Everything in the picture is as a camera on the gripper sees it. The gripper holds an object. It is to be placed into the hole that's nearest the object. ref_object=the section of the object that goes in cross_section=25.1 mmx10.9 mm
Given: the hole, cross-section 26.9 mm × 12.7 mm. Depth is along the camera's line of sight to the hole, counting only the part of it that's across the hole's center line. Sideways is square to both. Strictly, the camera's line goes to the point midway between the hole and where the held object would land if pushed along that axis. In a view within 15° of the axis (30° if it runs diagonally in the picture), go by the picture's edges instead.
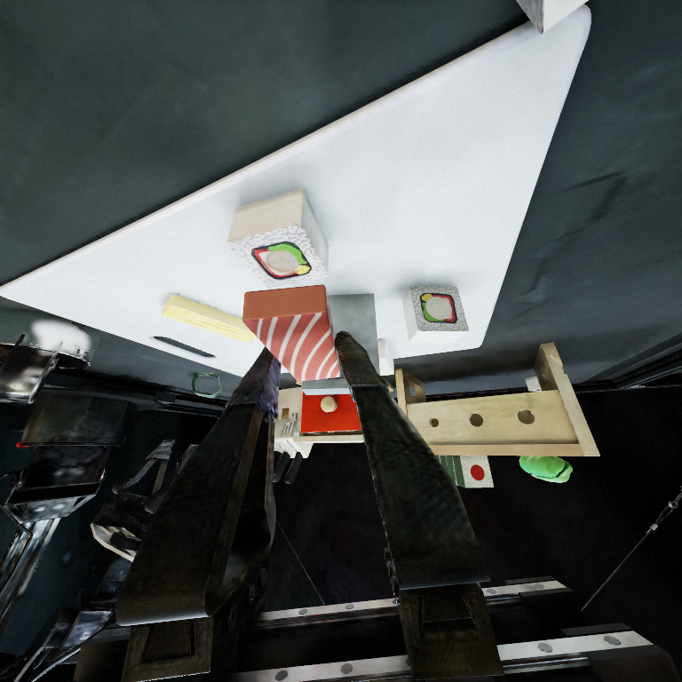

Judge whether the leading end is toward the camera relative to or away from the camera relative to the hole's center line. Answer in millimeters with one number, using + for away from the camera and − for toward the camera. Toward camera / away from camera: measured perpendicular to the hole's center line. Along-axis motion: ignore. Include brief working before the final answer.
Leading end at (318, 370), hole at (334, 369)
Gap along the axis ≈ 23.9 mm
Pushed straight in, it lands at (323, 380)
Its miss has a component of 5.8 px toward the camera
Scale that way ≈ 1.42 px/mm
Offset = 5.8 / 1.42 = 4.1 mm
Answer: -4.1
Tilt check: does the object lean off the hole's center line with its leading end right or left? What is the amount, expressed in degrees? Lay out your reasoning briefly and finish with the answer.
Leading end at (318, 370)
50 mm back along its center line: (301, 335)
If it were straight, that would be at (300, 335)
The difference has a component of 0.9 px right
At about 2.55 px/mm, that's 0.9 / 2.55 = 0.4 mm
Its tail end leans asin(0.4 / 50) = 0° that way
Answer: 0°
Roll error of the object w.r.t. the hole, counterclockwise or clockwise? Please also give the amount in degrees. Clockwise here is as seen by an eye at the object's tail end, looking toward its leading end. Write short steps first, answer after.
Across its leading end, its midline runs from (297, 372) to (340, 368)
Matched to the hole, that would run from (297, 371) to (340, 370)
So it's rolled about 5° counterclockwise
Answer: 5° counterclockwise
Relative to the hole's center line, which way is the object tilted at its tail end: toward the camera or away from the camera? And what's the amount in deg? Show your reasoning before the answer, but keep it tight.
If it were straight, the object would be seen about 18° from end-on
It's seen about 18° from end-on
Its tail end leans 18 - 18 = 0°
Answer: 0°
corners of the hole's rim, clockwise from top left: (315, 361), (354, 360), (354, 378), (315, 379)
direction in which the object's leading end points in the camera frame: [0.05, 0.39, 0.92]
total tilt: 1°
